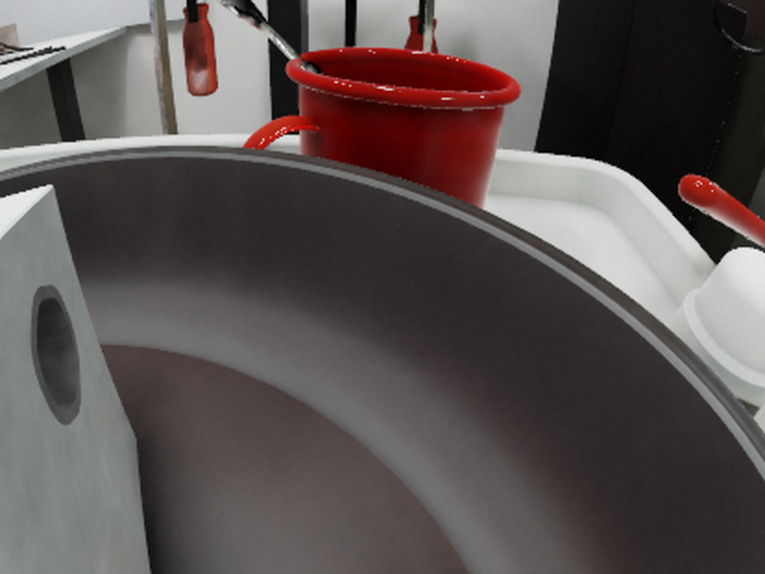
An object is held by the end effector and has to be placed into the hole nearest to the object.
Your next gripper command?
Swing the object's tail end 22° toward the top of the picture and 2° further from the camera, pivoting on its leading end. Shift the object 0.26 cm toward the bottom of the picture. Then slide it straight in.
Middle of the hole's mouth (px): [58, 350]
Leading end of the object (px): [688, 185]
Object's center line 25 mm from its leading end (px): [716, 203]
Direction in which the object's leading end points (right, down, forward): [-0.96, -0.15, -0.22]
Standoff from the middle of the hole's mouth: 18.98 cm
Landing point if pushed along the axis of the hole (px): [54, 335]
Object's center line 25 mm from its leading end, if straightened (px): [711, 180]
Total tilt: 22°
